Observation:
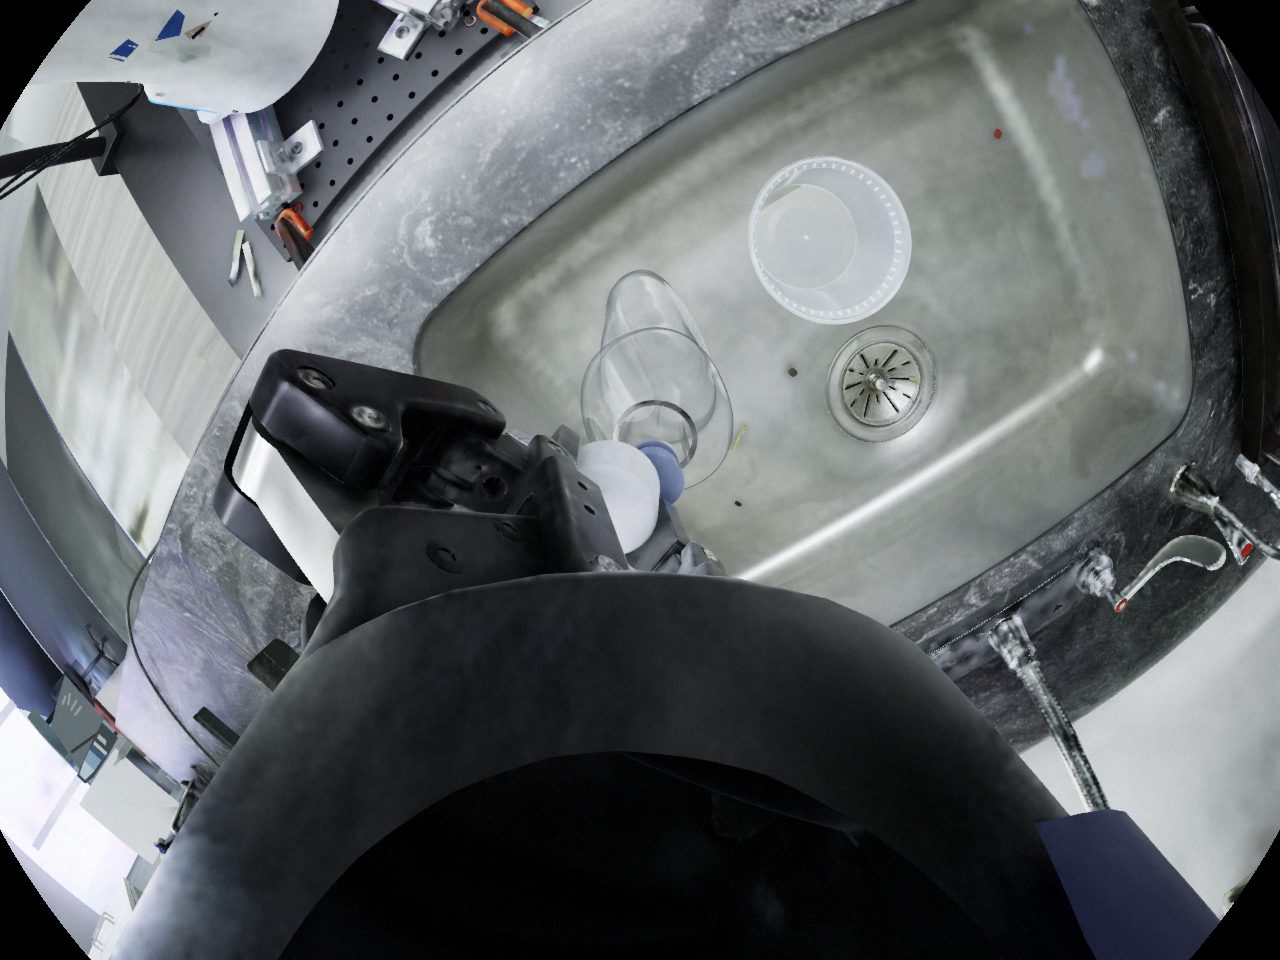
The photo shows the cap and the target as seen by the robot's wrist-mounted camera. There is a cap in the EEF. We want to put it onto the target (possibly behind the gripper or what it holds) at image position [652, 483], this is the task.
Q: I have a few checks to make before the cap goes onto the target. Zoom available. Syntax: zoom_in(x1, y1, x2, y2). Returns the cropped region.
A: zoom_in(460, 330, 730, 600)
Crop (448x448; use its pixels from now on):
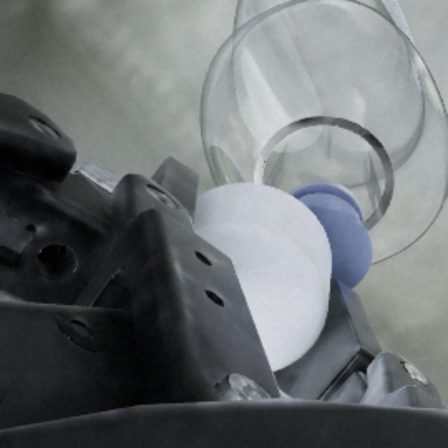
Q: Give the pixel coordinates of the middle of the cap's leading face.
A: (248, 258)
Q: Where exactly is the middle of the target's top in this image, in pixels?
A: (318, 254)
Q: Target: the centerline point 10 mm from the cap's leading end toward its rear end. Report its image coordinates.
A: (242, 284)
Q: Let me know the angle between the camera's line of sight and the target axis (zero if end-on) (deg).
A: 29°
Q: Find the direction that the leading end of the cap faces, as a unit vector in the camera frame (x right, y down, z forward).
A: [0.06, -0.46, 0.89]
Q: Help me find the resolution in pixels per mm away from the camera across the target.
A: 4.6
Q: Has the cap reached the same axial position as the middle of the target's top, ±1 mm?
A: Yes
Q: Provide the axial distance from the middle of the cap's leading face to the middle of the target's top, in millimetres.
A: 1.0 mm
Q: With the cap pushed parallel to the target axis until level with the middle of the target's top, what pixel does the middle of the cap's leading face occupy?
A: (249, 256)
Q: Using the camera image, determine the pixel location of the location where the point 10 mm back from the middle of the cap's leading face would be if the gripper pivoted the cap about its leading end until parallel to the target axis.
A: (242, 285)
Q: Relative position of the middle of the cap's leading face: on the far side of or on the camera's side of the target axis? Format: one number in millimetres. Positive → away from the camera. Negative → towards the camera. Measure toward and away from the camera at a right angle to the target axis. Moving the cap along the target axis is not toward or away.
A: 2.8
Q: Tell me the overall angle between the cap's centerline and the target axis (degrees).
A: 1°
